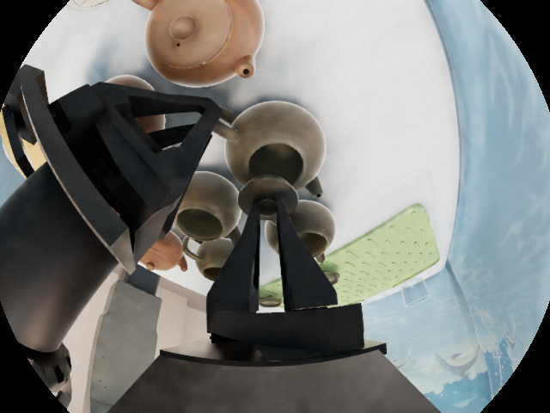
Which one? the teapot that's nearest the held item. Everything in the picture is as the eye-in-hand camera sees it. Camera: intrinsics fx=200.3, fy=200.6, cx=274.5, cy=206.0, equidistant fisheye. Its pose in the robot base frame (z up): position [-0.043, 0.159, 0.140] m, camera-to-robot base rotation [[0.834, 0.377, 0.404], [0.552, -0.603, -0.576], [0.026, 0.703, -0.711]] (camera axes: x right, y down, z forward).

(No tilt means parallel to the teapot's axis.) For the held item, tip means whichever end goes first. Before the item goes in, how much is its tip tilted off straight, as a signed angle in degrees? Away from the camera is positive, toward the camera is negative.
-5°
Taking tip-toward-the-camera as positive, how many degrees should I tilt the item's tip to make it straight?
-5 degrees
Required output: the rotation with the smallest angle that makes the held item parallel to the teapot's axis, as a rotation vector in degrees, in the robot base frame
[-4, -3, 0]
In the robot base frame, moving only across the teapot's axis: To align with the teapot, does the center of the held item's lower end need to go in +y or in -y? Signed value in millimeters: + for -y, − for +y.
-19.8
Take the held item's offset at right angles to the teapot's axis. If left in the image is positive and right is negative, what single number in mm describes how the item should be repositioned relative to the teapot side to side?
-6.2 mm
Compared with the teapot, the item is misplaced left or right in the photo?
Left
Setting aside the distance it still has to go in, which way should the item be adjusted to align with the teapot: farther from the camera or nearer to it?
Nearer
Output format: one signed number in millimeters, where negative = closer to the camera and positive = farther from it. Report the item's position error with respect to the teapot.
19.7
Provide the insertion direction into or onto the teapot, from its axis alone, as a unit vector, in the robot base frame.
[0.00, 0.00, -1.00]
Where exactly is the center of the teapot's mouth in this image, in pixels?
(275, 167)
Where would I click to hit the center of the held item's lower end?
(267, 192)
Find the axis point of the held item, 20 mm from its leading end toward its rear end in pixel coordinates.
(267, 212)
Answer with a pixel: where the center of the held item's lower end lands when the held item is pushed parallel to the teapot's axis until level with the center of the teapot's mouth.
(267, 189)
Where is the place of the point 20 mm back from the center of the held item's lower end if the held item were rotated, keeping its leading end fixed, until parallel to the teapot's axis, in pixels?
(267, 210)
